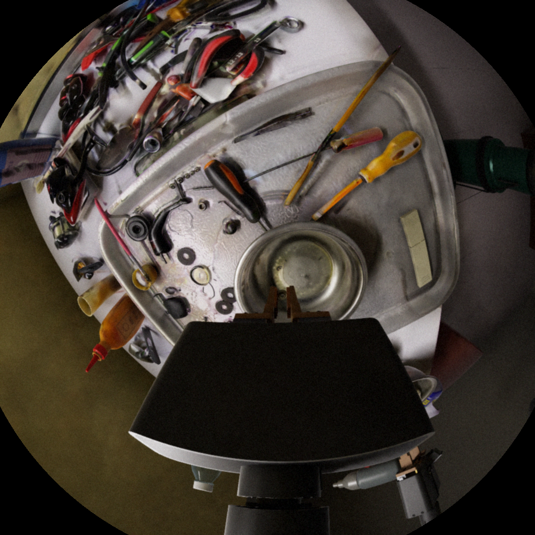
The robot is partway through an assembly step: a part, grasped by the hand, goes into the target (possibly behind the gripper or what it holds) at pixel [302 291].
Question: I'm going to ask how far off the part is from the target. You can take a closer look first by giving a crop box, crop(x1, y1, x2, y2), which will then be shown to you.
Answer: crop(130, 170, 440, 480)
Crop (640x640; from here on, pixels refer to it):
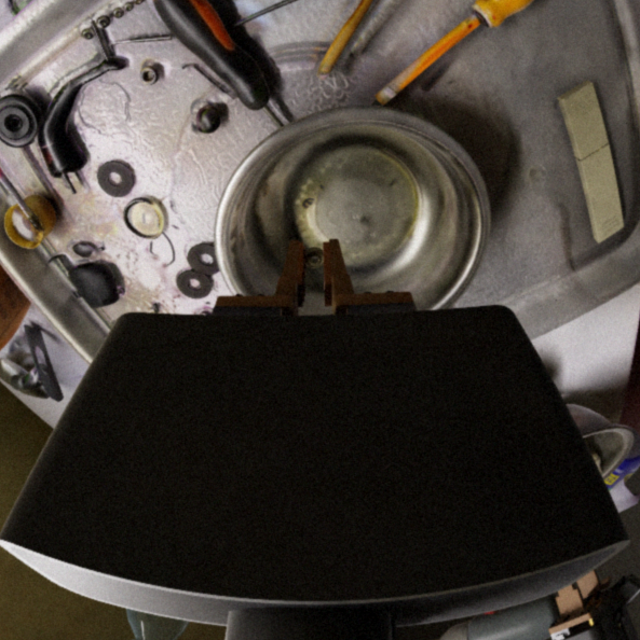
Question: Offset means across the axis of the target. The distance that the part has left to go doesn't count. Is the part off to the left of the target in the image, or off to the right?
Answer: It's off to the left.
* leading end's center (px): (314, 255)
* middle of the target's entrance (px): (357, 250)
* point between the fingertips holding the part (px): (314, 252)
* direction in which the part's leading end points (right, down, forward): [0.06, -0.42, 0.90]
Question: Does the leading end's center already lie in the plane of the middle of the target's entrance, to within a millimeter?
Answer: no
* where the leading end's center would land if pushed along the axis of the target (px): (314, 252)
